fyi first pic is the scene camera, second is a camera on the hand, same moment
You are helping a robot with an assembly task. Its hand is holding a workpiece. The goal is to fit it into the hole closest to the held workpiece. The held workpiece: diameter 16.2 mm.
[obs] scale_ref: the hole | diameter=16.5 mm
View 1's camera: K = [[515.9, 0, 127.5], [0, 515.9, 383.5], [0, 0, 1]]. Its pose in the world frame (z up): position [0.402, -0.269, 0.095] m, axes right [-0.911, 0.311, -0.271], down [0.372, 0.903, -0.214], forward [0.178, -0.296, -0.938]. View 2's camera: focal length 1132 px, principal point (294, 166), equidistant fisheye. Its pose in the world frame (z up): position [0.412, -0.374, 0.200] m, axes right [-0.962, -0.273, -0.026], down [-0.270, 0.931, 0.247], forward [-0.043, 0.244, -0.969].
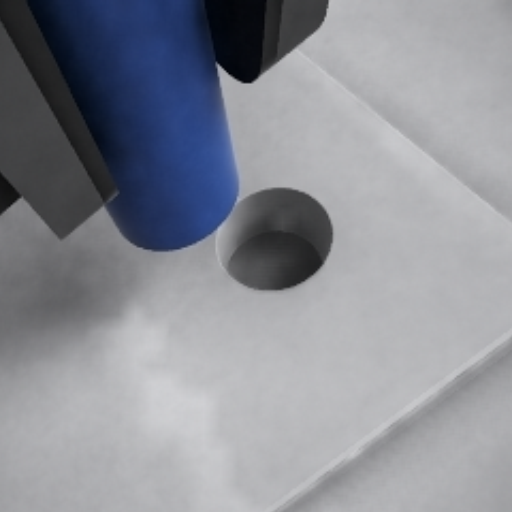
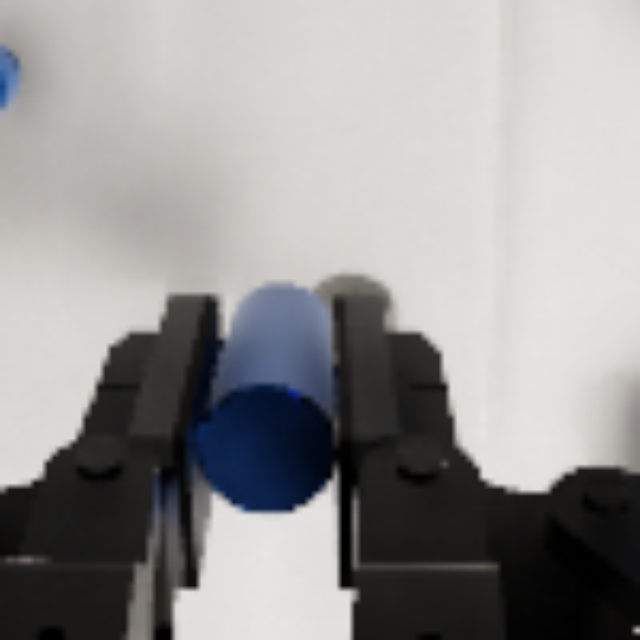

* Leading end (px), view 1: (174, 196)
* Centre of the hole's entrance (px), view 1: (272, 237)
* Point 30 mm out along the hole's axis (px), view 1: (270, 90)
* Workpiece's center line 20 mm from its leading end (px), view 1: (119, 56)
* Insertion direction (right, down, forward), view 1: [0.27, 0.21, 0.94]
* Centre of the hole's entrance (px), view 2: (348, 319)
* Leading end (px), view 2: (281, 332)
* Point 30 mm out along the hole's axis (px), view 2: (352, 396)
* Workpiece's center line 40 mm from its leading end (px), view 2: (270, 424)
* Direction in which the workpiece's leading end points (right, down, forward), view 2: [0.02, -0.14, 0.99]
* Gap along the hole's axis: 18.0 mm
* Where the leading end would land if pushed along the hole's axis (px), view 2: (285, 291)
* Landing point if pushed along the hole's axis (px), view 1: (195, 259)

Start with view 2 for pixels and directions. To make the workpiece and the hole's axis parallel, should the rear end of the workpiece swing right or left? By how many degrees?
0°

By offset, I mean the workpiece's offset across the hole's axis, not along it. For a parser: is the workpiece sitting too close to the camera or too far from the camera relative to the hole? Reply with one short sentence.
It is too close to the camera.

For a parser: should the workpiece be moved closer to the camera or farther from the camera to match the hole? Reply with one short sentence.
It should be moved farther from the camera.

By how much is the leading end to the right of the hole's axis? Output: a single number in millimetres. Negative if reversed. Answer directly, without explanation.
-10.9

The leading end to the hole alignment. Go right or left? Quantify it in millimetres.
Right, 10.9 mm

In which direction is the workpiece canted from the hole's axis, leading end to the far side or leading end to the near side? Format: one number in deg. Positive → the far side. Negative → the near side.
6

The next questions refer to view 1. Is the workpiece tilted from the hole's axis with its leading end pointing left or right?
Right

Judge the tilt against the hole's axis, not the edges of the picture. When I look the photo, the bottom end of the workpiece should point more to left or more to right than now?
left
